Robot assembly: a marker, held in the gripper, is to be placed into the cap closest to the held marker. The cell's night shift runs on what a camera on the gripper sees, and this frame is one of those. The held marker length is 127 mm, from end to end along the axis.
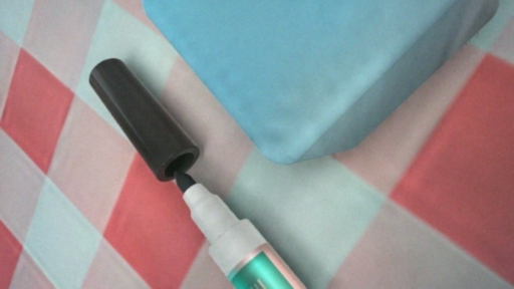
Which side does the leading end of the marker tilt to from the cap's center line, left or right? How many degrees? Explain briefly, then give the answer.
Leading end at (176,171)
30 mm back along its center line: (236,245)
If it were straight, that would be at (235,246)
The difference has a component of 1.2 px right
At about 3.53 px/mm, that's 1.2 / 3.53 = 0.3 mm
Its rear end leans asin(0.3 / 30) = 1° that way, so its leading end points left
Final answer: Left, 1°

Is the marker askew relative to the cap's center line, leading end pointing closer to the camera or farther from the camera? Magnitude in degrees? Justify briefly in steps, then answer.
Leading end at (176,171)
30 mm back along its center line: (236,245)
If it were straight, that would be at (235,246)
The difference has a component of 0.2 px closer to the camera
At about 0.67 px/mm, that's 0.2 / 0.67 = 0.3 mm
Its rear end leans asin(0.3 / 30) = 1° that way, so its leading end points farther from the camera
Final answer: Farther, 1°

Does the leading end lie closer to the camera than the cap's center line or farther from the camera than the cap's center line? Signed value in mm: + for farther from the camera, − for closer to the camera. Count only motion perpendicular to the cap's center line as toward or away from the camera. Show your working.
Leading end at (176,171), cap at (179,164)
Gap along the axis ≈ 1.3 mm
Pushed straight in, it lands at (173,168)
Its miss has a component of 1.0 px closer to the camera
Scale that way ≈ 1.29 px/mm
Offset = 1.0 / 1.29 = 0.8 mm
Final answer: -0.8

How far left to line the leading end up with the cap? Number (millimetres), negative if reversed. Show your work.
Leading end at (176,171), cap at (179,164)
Gap along the axis ≈ 1.3 mm
Pushed straight in, it lands at (173,168)
Its miss has a component of 6.6 px left
Scale that way ≈ 3.24 px/mm
Offset = 6.6 / 3.24 = 2.0 mm
Final answer: -2.0

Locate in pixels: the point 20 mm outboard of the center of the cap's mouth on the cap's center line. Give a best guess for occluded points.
(217,212)

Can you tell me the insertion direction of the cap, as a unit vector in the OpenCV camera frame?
[-0.63, -0.70, 0.33]

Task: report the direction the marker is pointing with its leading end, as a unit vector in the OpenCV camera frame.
[-0.64, -0.69, 0.34]

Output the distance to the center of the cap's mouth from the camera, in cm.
14.0 cm

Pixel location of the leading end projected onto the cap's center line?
(181,167)

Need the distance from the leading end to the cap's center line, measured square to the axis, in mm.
2.2 mm
